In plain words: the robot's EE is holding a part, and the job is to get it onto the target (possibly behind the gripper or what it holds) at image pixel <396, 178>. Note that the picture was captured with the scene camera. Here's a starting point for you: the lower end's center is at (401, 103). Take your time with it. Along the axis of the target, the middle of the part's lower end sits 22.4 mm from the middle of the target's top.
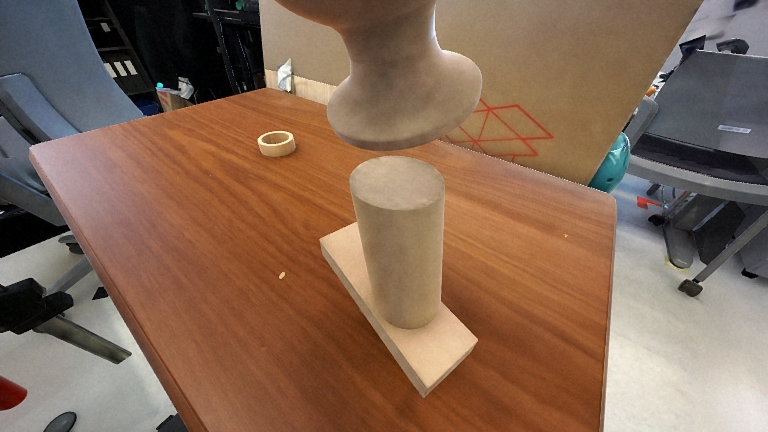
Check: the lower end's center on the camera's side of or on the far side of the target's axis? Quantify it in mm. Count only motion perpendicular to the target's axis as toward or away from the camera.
Far side, 3.9 mm
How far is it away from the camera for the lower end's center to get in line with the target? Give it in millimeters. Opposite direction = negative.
-3.9
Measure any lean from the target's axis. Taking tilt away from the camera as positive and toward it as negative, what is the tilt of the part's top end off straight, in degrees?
-13.4°
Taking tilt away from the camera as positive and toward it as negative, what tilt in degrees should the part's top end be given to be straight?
+13.4°
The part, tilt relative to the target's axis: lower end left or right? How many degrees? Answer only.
Right, 13.4°
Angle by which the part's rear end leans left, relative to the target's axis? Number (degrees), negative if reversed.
+13.4
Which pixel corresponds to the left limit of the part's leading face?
(333, 115)
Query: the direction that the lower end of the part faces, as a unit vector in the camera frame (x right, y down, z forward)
[0.23, 0.57, 0.79]
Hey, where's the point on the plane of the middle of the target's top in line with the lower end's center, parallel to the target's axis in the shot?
(397, 172)
